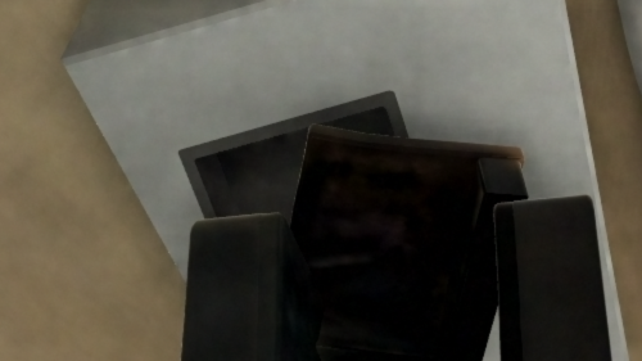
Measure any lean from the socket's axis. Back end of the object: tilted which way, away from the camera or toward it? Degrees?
Toward the camera, 6°

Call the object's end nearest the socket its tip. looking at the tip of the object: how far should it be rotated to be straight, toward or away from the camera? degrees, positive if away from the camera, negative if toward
-6°

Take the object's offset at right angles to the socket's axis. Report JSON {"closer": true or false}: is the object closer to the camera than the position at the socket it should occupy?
{"closer": true}

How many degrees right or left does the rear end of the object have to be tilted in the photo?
2° right.

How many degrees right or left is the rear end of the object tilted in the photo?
2° left.

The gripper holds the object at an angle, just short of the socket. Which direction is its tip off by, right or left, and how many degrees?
Right, 2 degrees

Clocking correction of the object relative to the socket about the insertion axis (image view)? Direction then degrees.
CCW 24 deg

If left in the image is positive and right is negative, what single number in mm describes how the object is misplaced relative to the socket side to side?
-6.4 mm

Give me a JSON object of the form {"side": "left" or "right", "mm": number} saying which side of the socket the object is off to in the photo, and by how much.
{"side": "right", "mm": 6.4}

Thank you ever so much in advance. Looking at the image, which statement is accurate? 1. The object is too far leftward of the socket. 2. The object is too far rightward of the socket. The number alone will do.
2
